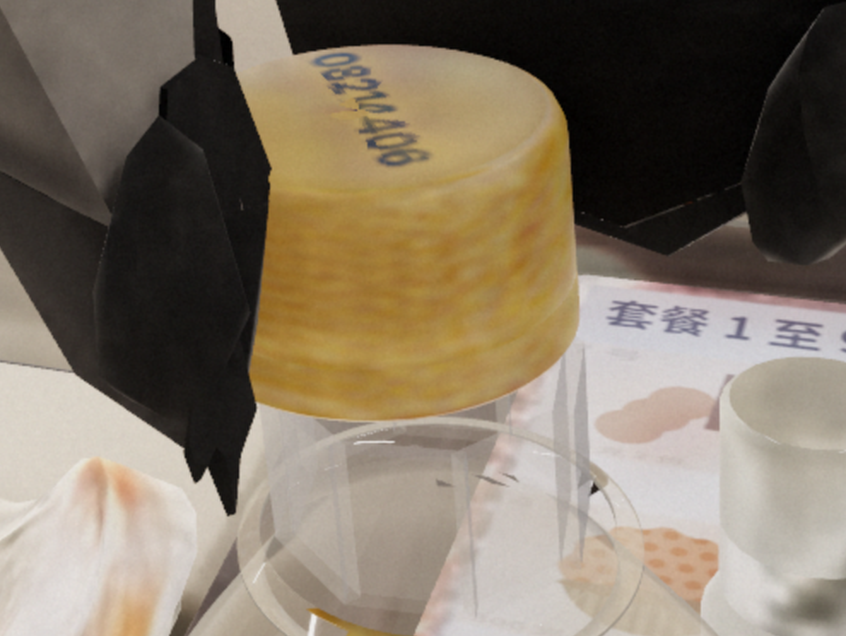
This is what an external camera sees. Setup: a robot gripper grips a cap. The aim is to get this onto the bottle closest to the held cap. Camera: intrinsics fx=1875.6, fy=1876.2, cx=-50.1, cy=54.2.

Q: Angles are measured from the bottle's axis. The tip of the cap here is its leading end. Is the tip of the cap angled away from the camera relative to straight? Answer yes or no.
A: no
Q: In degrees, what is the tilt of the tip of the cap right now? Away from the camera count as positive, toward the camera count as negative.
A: -2.9°
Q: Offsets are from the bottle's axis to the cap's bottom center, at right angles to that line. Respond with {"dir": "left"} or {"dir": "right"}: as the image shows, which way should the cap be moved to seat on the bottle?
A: {"dir": "right"}
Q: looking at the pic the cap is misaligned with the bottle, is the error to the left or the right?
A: to the left
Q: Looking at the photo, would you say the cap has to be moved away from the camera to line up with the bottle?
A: No
